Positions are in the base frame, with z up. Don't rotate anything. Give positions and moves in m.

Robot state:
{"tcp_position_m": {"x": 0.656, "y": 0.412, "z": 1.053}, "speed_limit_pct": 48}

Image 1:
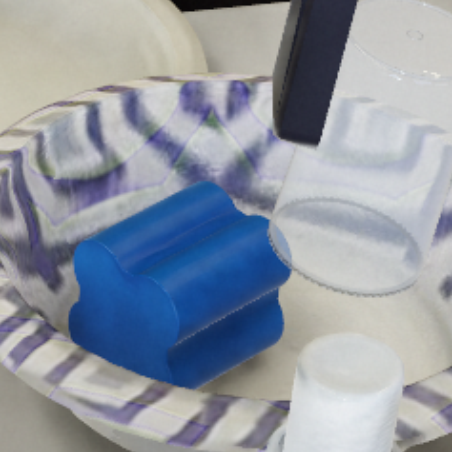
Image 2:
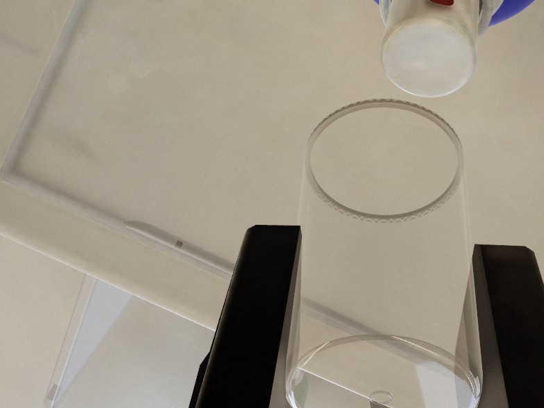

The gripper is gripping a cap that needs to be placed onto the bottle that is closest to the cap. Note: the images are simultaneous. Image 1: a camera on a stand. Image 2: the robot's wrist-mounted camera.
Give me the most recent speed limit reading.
48%
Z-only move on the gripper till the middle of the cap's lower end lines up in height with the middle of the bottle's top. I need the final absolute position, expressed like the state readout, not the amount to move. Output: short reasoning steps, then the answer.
Now at {"x": 0.656, "y": 0.412, "z": 1.053}
Move by {"x": 0.000, "y": 0.000, "z": -0.023}
x: 0.656 + 0.000 = 0.656
y: 0.412 + 0.000 = 0.412
z: 1.053 - 0.023 = 1.030
Final answer: {"x": 0.656, "y": 0.412, "z": 1.030}
